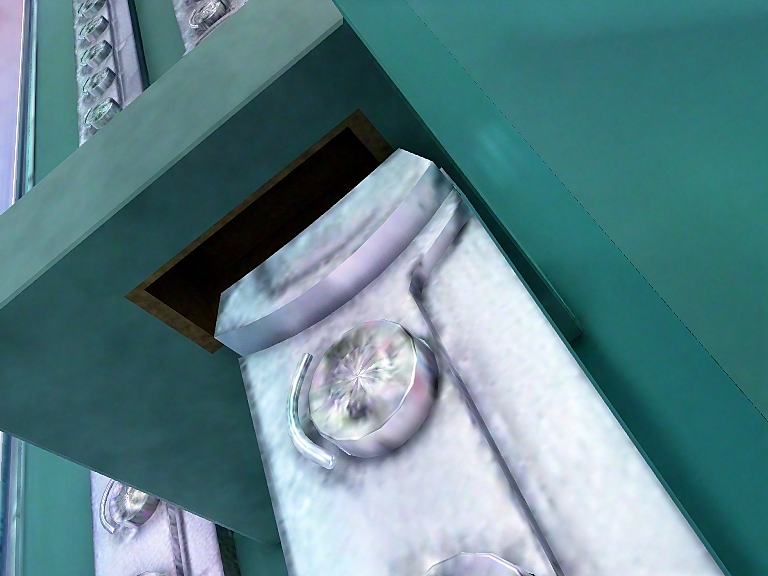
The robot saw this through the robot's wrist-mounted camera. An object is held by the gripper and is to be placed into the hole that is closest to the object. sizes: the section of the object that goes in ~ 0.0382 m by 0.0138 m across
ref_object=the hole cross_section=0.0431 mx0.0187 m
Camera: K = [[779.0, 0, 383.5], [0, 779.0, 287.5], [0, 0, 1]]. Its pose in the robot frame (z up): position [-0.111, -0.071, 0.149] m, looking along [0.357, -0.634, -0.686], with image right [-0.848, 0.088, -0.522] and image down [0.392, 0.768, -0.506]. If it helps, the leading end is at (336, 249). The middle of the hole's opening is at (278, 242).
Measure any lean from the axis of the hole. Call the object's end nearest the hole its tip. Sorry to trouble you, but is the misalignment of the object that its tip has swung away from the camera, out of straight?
Yes
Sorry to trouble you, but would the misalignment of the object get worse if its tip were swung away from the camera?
Yes
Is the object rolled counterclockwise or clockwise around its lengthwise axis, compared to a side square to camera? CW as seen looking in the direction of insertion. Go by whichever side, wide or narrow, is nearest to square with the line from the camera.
Counterclockwise
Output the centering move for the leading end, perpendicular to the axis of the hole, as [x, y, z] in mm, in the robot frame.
[10.2, 2.8, -5.6]
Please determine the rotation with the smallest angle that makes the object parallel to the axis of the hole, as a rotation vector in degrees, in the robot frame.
[-2, 0, 0]
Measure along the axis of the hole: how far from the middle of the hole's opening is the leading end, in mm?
17.3 mm
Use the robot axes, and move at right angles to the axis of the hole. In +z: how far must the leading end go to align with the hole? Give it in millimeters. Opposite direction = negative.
-5.6
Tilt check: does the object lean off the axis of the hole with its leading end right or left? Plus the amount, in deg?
0°
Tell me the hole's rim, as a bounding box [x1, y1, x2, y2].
[143, 126, 409, 341]
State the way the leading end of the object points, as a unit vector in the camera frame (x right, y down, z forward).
[-0.30, -0.62, 0.73]
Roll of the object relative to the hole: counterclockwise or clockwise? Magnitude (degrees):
Counterclockwise, 1°
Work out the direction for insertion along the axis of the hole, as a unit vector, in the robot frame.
[0.26, -0.96, 0.00]
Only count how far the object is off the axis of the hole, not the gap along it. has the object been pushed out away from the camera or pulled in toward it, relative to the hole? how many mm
pulled in toward the camera, 8.9 mm
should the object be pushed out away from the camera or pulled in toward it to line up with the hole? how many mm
pushed out away from the camera, 8.9 mm
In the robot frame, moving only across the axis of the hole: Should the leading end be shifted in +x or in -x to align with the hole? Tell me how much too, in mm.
+x, 10.2 mm
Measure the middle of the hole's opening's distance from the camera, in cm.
13.2 cm
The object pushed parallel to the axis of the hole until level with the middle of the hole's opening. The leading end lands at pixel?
(308, 184)
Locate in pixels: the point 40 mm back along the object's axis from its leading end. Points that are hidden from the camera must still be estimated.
(431, 464)
